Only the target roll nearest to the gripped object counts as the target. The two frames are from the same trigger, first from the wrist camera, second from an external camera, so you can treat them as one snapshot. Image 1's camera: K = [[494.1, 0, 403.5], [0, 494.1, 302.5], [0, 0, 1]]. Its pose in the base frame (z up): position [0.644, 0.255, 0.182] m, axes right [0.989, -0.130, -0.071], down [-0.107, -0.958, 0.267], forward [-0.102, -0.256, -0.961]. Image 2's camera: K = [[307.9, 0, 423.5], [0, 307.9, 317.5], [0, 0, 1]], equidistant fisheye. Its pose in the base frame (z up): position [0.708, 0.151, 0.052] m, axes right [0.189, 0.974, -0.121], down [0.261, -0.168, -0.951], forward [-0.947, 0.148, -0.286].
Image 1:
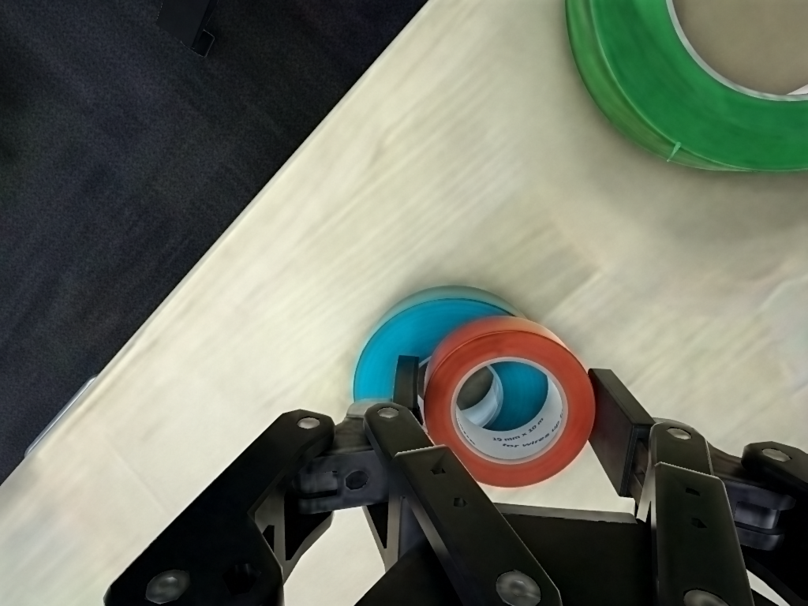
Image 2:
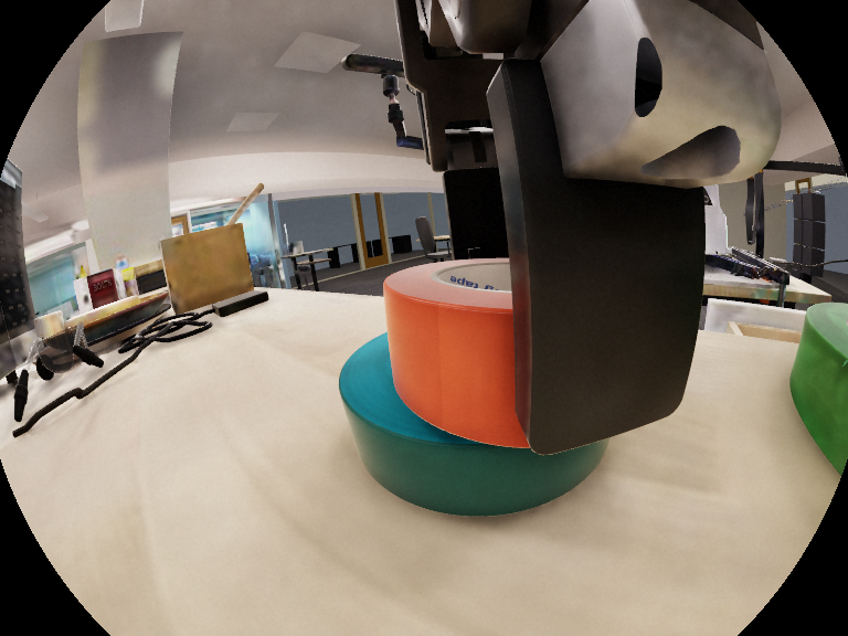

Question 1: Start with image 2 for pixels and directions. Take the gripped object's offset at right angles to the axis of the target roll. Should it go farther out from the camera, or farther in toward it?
Farther out from the camera, 13.9 mm.
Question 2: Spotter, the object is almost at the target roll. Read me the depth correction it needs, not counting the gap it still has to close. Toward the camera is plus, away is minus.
-13.9 mm
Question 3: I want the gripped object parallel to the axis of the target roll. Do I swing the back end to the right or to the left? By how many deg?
left, 4°
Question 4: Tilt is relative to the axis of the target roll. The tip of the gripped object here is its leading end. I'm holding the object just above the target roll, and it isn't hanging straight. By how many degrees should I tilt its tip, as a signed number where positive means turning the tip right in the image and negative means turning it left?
4°
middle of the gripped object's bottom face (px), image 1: (500, 387)
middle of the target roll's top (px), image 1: (453, 396)
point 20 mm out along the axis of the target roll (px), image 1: (455, 425)
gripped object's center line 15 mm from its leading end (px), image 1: (506, 404)
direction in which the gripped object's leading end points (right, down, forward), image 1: [0.06, -0.21, 0.98]
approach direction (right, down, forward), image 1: [0.07, -0.27, 0.96]
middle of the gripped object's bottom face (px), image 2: (519, 365)
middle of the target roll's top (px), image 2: (479, 349)
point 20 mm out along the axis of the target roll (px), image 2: (474, 272)
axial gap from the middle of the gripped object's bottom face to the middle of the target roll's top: 0.19 cm
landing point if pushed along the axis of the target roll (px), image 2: (519, 373)
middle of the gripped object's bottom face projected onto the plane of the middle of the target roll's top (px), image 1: (499, 384)
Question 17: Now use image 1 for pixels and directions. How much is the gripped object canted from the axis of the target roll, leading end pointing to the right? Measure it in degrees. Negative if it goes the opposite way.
-1
